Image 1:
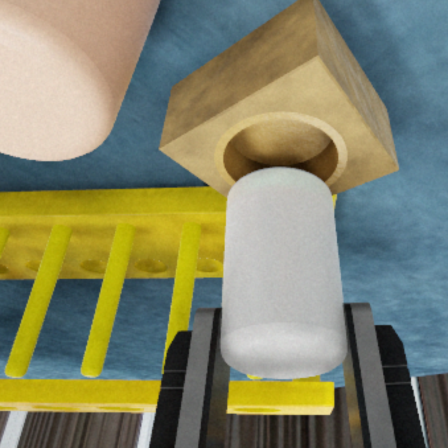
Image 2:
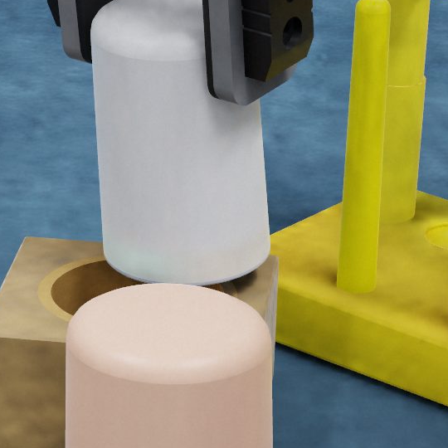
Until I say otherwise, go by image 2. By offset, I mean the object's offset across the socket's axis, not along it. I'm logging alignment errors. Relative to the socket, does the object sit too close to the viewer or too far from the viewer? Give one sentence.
It sits too far from the viewer.
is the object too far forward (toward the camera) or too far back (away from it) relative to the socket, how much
too far back, 11 mm
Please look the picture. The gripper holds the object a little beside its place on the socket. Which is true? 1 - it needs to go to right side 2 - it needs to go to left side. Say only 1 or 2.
2
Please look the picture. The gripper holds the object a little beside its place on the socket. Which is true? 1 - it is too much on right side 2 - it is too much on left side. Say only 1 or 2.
1
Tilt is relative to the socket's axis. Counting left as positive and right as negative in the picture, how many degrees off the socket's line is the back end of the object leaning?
3°
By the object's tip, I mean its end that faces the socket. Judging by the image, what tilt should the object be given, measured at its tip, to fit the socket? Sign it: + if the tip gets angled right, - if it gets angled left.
-3°
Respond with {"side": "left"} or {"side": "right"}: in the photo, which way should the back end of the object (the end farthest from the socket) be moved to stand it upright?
{"side": "right"}
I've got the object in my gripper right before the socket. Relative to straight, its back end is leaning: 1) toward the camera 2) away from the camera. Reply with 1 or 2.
1
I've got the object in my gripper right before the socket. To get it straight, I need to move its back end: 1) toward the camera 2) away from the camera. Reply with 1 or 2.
2
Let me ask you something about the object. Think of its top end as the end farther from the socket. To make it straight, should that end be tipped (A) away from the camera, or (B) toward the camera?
A
